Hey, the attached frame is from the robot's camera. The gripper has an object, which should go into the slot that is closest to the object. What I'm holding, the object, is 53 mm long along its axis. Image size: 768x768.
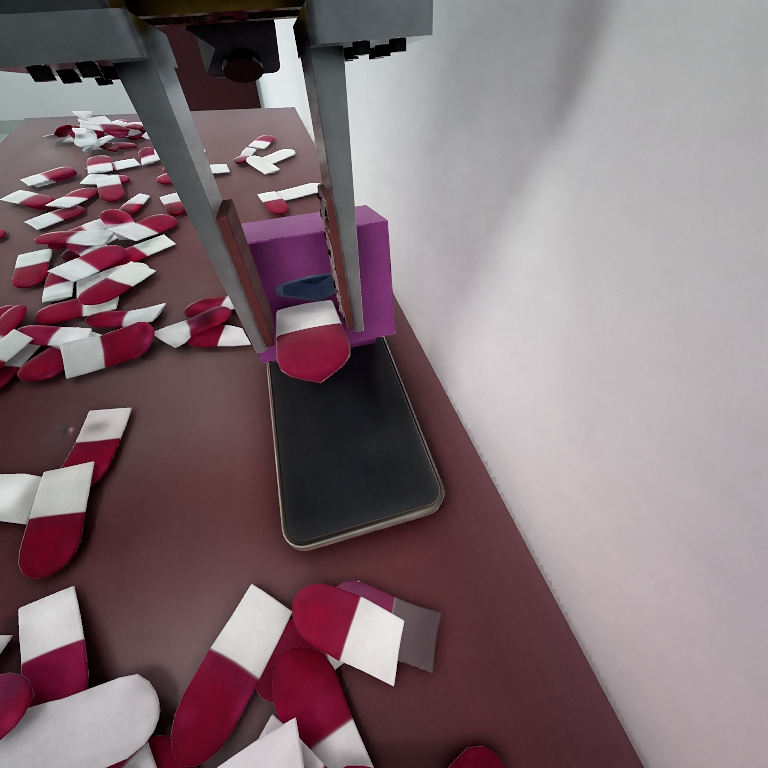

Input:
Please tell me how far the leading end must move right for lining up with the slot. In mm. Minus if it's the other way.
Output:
7.3
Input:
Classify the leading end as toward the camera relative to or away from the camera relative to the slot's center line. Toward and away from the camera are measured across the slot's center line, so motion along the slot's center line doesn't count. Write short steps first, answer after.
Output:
Leading end at (305, 308), slot at (317, 288)
Gap along the axis ≈ 3.0 mm
Pushed straight in, it lands at (304, 306)
Its miss has a component of 14.2 px away from the camera
Scale that way ≈ 2.24 px/mm
Offset = 14.2 / 2.24 = 6.3 mm
So: Away
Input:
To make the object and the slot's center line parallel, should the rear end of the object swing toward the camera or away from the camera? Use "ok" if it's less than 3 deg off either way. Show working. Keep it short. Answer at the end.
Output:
Leading end at (305, 308)
50 mm back along its center line: (318, 372)
If it were straight, that would be at (320, 374)
The difference has a component of 2.6 px toward the camera
At about 2.63 px/mm, that's 2.6 / 2.63 = 1.0 mm
Its rear end leans asin(1.0 / 50) = 1° that way, so its leading end points away from the camera
So: ok
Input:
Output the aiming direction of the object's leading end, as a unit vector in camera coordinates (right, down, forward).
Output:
[-0.27, -0.57, 0.77]
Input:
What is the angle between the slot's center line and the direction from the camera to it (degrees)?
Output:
21 deg
